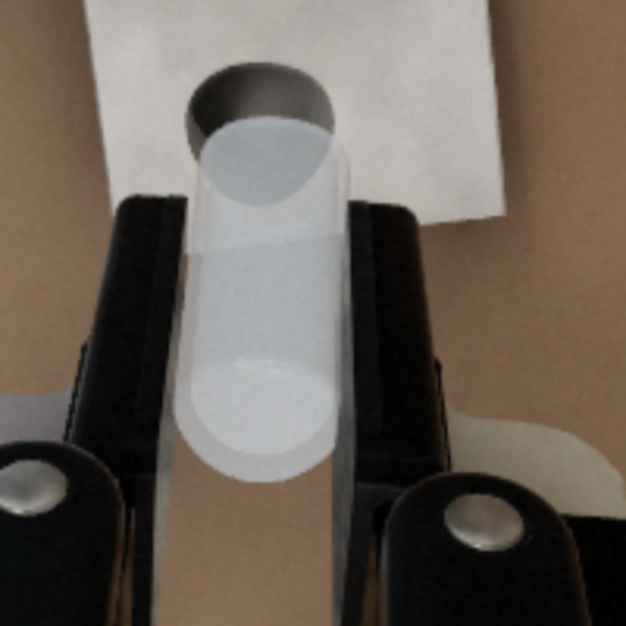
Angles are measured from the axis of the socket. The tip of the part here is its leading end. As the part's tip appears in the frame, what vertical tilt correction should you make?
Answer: Tip tilted down
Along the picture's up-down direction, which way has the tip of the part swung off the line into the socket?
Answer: Upward
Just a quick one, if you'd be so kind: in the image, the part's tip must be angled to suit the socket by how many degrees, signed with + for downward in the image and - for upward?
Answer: +22°
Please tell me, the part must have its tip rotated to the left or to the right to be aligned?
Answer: To the left.
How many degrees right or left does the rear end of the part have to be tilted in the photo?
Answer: 5° right.
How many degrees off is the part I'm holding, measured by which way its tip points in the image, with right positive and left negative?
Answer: 5°
